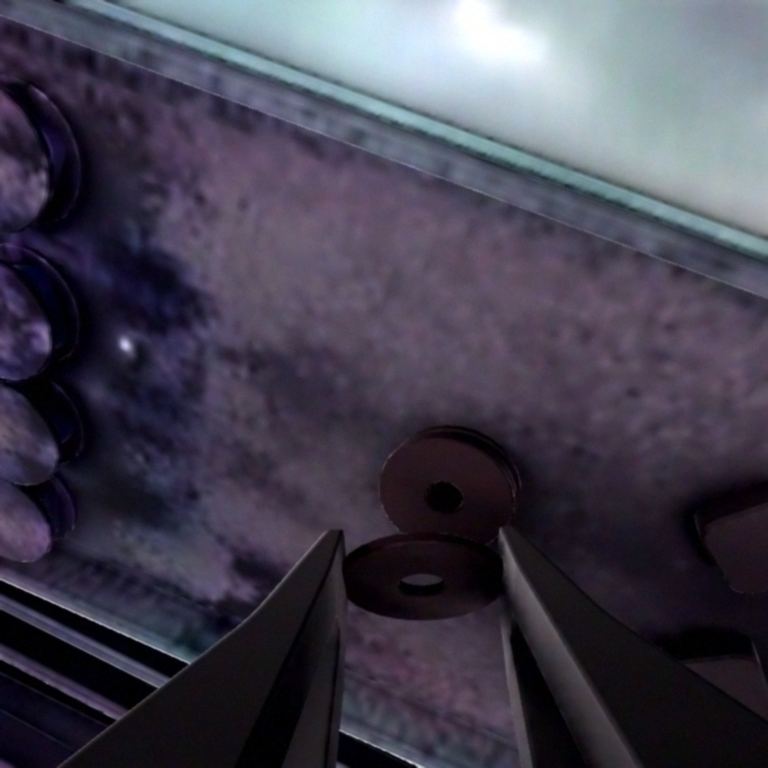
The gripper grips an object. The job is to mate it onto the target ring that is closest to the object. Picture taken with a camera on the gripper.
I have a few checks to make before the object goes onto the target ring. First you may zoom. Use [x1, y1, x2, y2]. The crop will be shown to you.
[250, 280, 640, 670]
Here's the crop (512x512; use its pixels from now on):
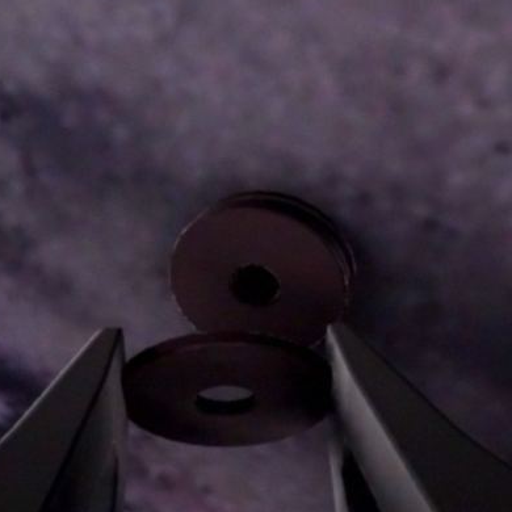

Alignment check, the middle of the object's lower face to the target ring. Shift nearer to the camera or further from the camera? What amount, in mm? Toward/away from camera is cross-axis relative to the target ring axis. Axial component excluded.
further, 2 mm

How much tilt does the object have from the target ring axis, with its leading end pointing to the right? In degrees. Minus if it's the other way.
-16

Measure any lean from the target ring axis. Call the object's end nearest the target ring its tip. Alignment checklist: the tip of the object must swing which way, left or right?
right

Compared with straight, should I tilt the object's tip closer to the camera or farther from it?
Farther from the camera.

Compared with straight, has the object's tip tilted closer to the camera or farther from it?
Closer to the camera.

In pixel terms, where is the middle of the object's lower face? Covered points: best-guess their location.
(225, 386)

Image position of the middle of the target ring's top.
(254, 286)

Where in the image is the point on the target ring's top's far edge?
(236, 354)

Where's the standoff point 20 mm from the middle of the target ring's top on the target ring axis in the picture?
(232, 369)

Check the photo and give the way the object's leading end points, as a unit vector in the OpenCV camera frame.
[0.01, -0.72, 0.69]

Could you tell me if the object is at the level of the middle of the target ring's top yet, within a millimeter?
no

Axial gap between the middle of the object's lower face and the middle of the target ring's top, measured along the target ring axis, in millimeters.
26 mm

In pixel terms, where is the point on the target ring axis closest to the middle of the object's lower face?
(224, 399)

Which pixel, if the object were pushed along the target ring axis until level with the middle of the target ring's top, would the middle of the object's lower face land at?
(256, 274)
